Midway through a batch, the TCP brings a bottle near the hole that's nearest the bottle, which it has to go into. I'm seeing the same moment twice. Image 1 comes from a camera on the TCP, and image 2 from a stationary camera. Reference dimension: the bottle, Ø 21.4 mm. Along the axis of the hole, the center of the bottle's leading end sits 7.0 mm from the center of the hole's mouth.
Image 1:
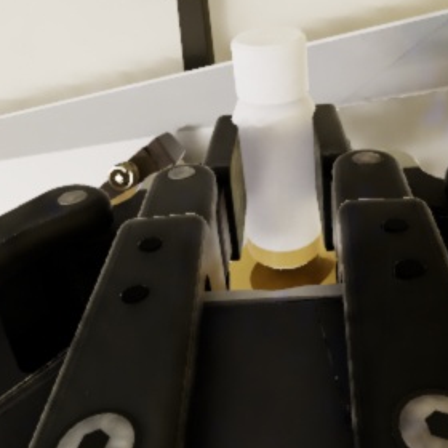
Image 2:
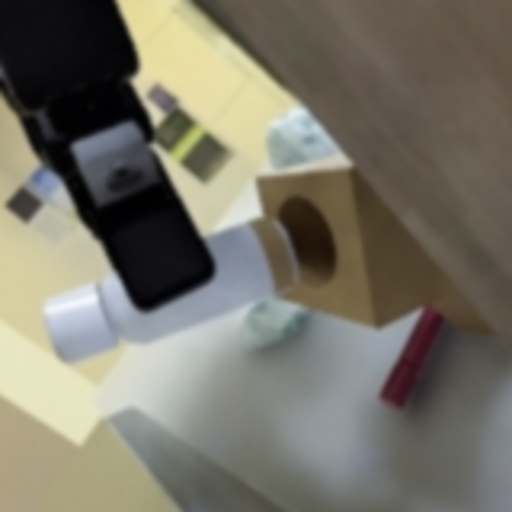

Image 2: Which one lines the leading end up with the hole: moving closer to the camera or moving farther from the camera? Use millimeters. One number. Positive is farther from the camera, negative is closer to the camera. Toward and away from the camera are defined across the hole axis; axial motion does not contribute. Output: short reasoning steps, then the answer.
Image 2: leading end at (283, 250), hole at (304, 242)
Image 1: leading end at (285, 248), hole at (292, 266)
Let g be the gap along the axis, d the offset away from image 2's camera, and s the offset downward in image 2
s ≈ 0.1 mm
In image 2 it looks 6.0 mm out along the axis: 0.84 g + 0.55 d = 6.0
In image 1 it looks 0.2 mm across the axis (right is positive): 0.88 d + 0.48 s = 0.2
Solving: g = 7.0 mm, d = 0.2 mm
Answer: -0.2

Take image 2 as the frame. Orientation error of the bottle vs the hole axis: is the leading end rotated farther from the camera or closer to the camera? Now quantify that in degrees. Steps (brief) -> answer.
If it were straight, the bottle would be seen about 59° from end-on
It's seen about 75° from end-on
Its tail end leans 75 - 59 = 16° farther from the camera, so its leading end points closer to the camera
Answer: 16° closer

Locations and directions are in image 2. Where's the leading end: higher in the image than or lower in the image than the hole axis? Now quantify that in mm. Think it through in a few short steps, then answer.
Leading end at (283, 250), hole at (304, 242)
Gap along the axis ≈ 7.0 mm
Pushed straight in, it lands at (304, 243)
Its miss has a component of 0.4 px down in the image
Scale that way ≈ 3.56 px/mm
Offset = 0.4 / 3.56 = 0.1 mm
Answer: 0.1 mm lower
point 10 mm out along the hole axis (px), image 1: (281, 240)
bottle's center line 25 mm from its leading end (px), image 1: (279, 175)
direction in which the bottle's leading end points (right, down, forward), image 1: [0.09, 0.87, 0.49]
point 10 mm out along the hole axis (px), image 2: (275, 253)
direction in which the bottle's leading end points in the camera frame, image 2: [0.93, -0.33, 0.18]
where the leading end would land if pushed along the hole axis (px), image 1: (292, 266)

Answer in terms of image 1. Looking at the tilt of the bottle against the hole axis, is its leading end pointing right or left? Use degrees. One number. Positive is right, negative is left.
-14
